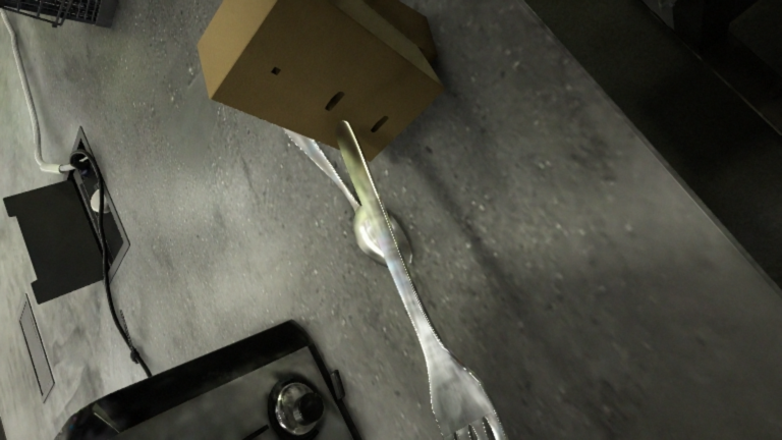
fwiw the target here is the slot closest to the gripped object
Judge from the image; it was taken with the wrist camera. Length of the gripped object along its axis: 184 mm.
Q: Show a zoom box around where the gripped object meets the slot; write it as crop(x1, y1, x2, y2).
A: crop(290, 80, 410, 200)
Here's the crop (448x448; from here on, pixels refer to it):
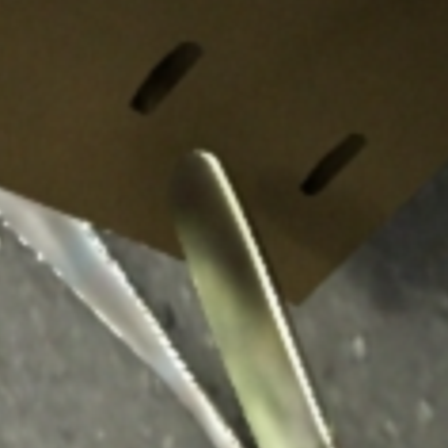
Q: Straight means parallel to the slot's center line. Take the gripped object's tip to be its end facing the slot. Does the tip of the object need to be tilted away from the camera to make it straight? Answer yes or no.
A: no
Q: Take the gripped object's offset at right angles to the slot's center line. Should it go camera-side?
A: Yes.
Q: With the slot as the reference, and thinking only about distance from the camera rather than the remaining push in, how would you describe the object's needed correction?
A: Closer to the camera
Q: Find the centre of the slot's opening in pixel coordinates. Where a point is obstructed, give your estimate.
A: [164, 77]
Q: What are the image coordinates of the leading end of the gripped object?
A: [183, 163]
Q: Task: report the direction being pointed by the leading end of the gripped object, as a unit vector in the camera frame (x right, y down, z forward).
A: [-0.33, -0.74, 0.58]
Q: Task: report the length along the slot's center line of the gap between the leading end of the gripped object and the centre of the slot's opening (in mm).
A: 8 mm
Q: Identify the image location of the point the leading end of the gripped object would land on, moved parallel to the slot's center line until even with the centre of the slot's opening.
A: [166, 123]
